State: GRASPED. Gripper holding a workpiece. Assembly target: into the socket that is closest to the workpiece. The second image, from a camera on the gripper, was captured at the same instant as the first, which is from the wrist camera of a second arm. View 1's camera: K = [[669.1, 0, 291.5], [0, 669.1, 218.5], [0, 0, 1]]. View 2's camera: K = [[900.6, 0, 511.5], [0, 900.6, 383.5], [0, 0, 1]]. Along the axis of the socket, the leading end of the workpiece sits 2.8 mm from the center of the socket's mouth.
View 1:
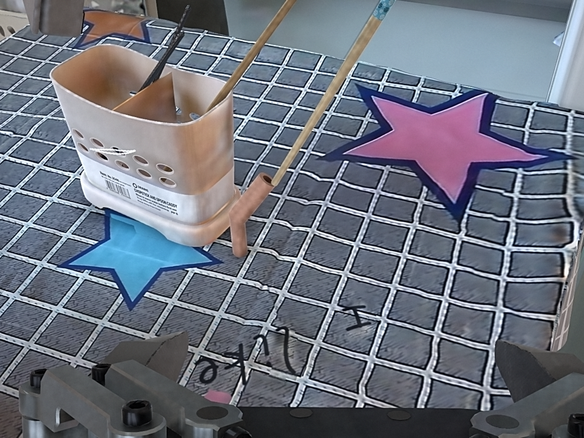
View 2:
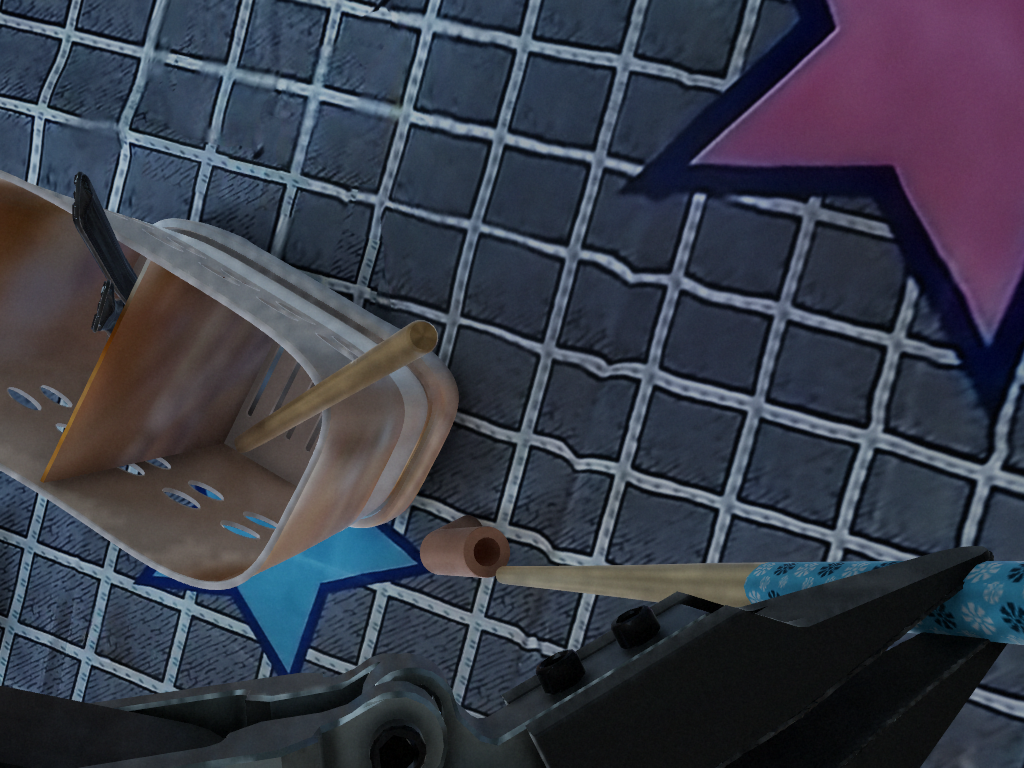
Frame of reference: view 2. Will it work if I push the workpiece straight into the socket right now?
No. Tilt the workpiece's tail end 7° away from the camera, pivoting on its leading end. Move the workpiece 7.4 mm up in the image and 4.9 mm toward the camera. Then guide it straight in.
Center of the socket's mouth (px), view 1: [267, 179]
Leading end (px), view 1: [273, 184]
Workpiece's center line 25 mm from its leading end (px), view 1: [288, 160]
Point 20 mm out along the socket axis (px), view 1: [281, 162]
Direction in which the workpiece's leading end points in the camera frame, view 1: [-0.49, 0.74, 0.46]
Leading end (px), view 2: [503, 574]
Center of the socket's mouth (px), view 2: [487, 551]
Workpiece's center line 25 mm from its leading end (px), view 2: [526, 576]
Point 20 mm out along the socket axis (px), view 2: [510, 551]
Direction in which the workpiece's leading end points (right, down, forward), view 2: [-0.29, 0.18, 0.94]
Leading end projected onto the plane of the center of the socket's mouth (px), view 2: [499, 574]
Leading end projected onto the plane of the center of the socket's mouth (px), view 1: [271, 186]
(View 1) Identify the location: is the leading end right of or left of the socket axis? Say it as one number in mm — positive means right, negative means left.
6.5
